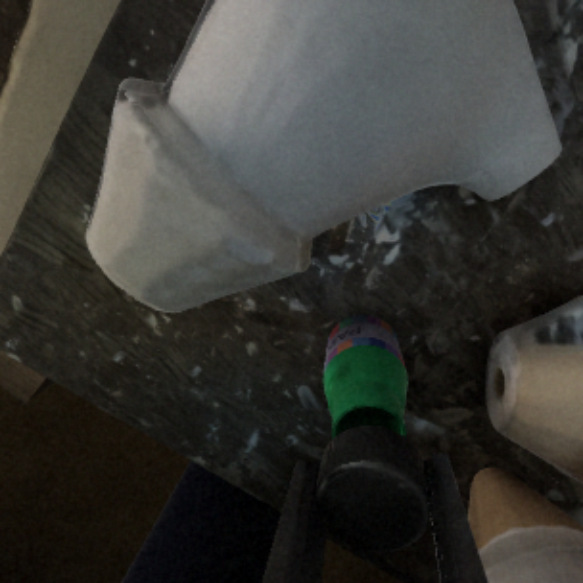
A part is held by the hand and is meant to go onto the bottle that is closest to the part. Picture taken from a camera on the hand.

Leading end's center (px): [373, 469]
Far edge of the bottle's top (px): [371, 465]
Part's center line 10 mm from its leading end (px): [371, 491]
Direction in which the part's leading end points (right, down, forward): [0.17, -0.32, 0.93]
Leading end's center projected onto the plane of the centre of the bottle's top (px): [370, 440]
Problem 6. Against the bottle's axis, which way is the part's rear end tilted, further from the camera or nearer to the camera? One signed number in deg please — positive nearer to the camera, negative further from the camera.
1
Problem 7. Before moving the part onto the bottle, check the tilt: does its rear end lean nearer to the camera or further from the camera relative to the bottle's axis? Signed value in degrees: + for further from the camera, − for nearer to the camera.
-1
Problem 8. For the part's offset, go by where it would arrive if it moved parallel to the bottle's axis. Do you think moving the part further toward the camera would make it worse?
No
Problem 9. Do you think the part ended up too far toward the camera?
No
